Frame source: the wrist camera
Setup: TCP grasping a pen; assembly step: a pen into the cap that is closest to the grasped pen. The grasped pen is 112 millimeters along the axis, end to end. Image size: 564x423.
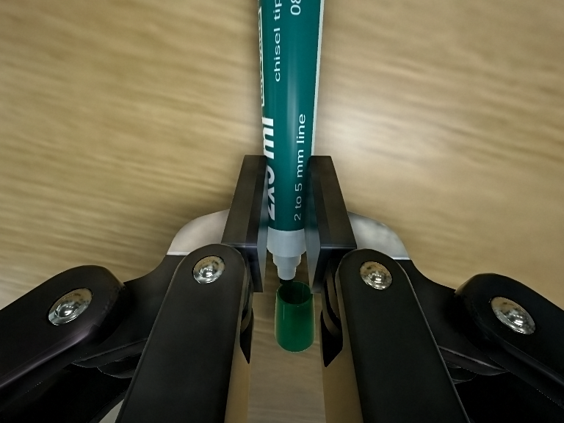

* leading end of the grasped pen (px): (288, 286)
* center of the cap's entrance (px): (294, 292)
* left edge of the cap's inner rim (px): (278, 292)
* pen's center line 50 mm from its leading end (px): (291, 169)
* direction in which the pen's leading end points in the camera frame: [-0.01, 0.94, 0.35]
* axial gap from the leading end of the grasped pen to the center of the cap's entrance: 2 mm
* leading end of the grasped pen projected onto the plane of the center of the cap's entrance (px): (288, 290)
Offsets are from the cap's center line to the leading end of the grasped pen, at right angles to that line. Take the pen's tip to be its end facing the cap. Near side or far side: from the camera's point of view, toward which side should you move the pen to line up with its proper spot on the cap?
Near side
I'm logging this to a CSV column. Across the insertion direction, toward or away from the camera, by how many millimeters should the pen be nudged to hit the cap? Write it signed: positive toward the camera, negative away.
1
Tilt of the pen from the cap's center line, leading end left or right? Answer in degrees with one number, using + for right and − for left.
-1
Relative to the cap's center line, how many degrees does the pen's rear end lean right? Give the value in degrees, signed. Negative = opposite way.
1
